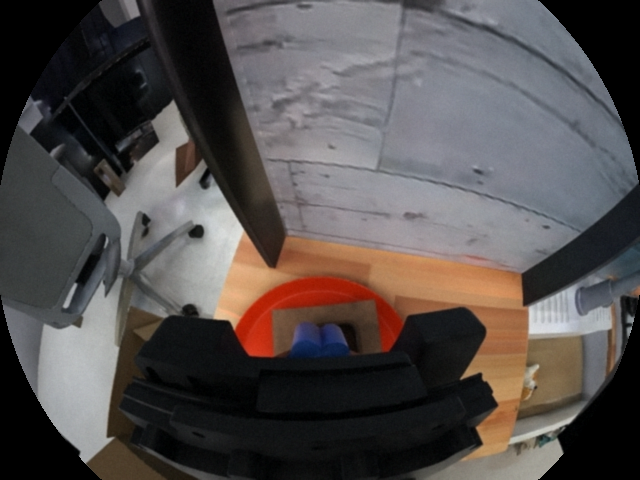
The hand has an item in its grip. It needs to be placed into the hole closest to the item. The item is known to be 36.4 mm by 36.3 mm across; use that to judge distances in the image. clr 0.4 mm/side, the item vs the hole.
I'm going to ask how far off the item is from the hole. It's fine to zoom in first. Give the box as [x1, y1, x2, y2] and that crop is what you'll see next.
[240, 280, 370, 410]
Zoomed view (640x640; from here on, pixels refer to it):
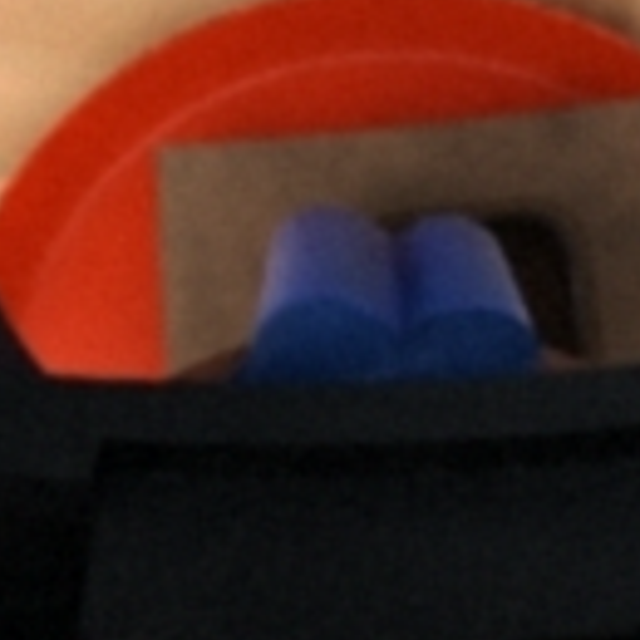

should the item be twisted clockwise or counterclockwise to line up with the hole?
counterclockwise

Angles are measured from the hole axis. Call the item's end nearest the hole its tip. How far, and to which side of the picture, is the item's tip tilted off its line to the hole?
6.0° to the left

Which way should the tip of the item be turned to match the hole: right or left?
Right

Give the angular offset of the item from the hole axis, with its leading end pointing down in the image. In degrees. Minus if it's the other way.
-21.8
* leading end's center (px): (381, 317)
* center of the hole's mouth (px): (477, 319)
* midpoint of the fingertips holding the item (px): (370, 365)
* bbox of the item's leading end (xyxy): [257, 198, 509, 422]
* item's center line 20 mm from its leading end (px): (385, 369)
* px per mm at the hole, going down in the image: 5.6
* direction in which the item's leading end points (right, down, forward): [-0.04, 0.08, 1.00]

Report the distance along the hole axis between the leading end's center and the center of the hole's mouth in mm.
Unclear when looking along the axis: about 11 to 32 mm. A side view would settle it.
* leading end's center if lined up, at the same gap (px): (477, 320)
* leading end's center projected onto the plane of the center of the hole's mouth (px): (391, 315)
